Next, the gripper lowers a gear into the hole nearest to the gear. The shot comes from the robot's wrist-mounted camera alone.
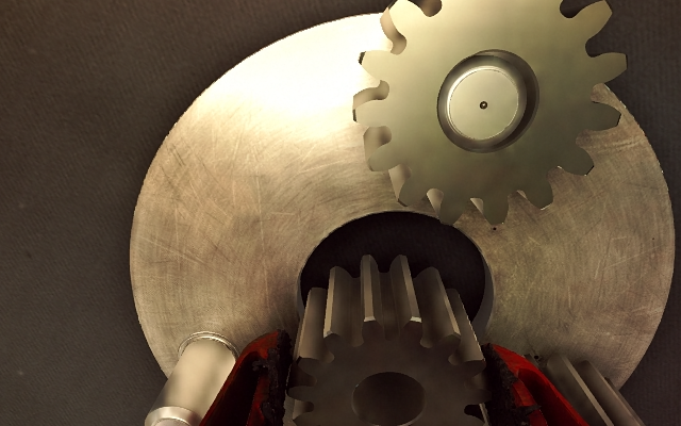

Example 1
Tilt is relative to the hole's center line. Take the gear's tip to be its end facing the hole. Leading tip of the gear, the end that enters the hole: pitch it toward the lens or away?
Away

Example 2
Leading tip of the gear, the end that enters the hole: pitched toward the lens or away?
Toward the lens

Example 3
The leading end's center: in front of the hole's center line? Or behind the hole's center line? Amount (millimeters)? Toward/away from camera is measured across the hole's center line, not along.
Behind, 5 mm

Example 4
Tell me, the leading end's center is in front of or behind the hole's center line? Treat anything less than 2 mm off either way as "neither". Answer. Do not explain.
Behind

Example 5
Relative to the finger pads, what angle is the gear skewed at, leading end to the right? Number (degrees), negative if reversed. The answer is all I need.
0
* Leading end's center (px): (381, 324)
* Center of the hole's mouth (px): (394, 303)
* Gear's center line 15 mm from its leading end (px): (385, 366)
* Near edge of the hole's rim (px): (383, 212)
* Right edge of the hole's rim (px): (494, 292)
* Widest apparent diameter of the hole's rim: 197 px
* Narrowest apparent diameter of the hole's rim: 168 px
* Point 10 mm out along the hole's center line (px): (398, 327)
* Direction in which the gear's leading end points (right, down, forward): [0.03, -0.39, 0.92]
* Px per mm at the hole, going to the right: 3.9
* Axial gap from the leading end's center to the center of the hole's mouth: 1 mm
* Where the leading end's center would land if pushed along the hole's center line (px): (381, 322)
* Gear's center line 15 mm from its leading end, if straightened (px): (385, 364)
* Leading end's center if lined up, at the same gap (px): (394, 306)
